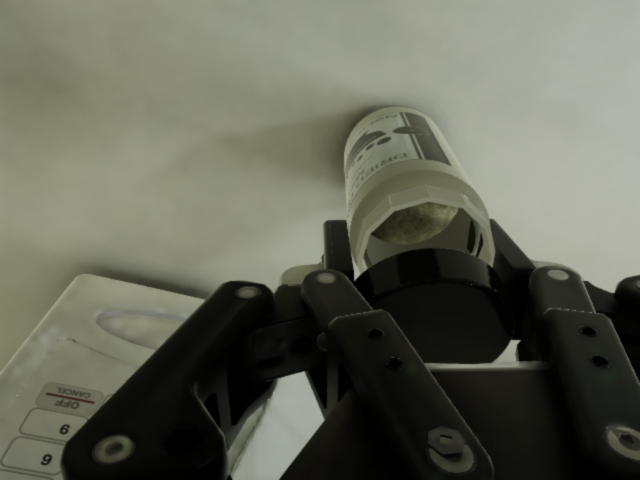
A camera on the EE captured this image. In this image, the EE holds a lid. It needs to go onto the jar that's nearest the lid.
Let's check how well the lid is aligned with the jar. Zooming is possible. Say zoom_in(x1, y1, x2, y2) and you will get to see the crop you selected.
zoom_in(340, 140, 640, 440)
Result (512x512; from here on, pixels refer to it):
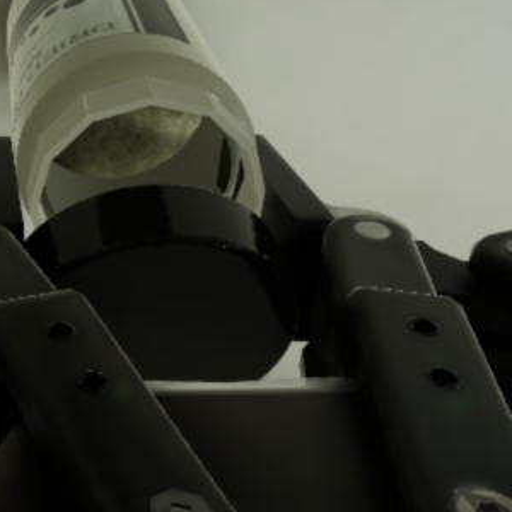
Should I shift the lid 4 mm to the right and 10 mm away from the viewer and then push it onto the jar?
Not yet. That move goes the wrong way. Swing the lid's back end 13° toward the viewer, pivoting on its leading end. Shift the lid 4 mm to the right and 10 mm toward the viewer. Then push it straight on.
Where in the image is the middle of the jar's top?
[147, 205]
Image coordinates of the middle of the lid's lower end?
[140, 283]
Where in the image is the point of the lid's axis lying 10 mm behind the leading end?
[150, 332]
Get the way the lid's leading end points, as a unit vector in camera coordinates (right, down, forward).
[-0.02, -0.66, 0.75]
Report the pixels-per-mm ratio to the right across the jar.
6.2
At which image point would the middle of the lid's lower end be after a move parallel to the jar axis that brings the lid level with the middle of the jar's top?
[134, 262]
